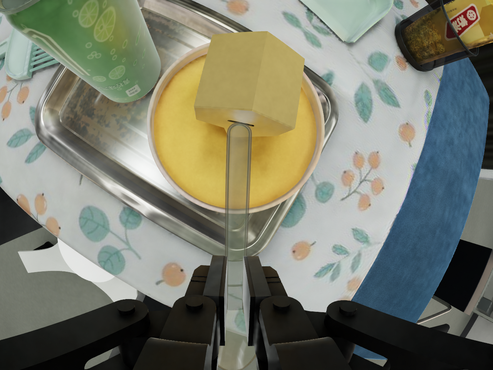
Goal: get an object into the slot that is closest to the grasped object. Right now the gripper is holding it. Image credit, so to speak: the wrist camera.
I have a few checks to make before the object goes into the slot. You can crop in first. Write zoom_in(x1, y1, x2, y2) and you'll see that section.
zoom_in(190, 90, 300, 200)
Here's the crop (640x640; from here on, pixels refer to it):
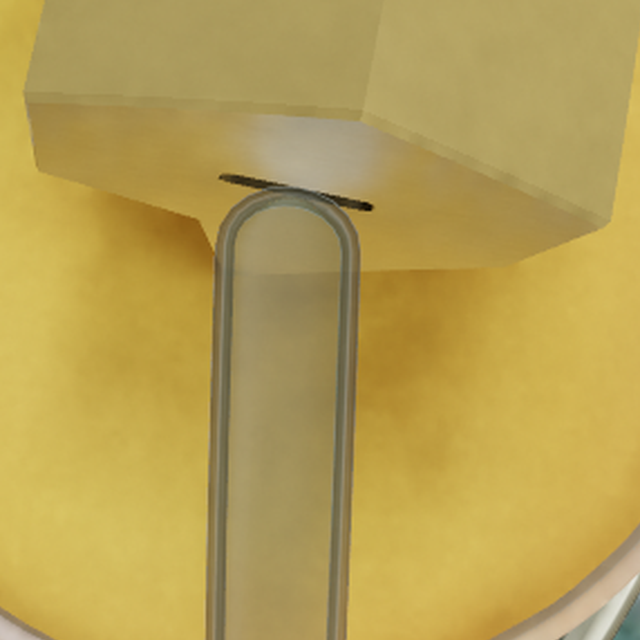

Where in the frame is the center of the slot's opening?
[297, 192]

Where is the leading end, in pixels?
[290, 187]

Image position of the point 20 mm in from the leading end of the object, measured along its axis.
[280, 456]

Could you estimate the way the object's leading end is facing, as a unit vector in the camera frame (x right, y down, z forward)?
[0.03, -1.00, -0.03]

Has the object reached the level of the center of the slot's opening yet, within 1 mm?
yes

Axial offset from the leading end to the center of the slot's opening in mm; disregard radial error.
0.3 mm

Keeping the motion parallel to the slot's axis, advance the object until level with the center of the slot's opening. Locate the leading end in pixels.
[291, 184]

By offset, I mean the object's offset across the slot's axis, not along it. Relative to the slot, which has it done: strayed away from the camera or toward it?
toward

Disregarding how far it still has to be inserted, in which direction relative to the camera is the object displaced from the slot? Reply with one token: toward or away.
toward

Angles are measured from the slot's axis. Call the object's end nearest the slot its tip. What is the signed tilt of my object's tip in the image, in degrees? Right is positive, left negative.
-8°

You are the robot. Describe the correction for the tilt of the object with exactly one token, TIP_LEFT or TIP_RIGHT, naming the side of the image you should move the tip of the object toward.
TIP_RIGHT
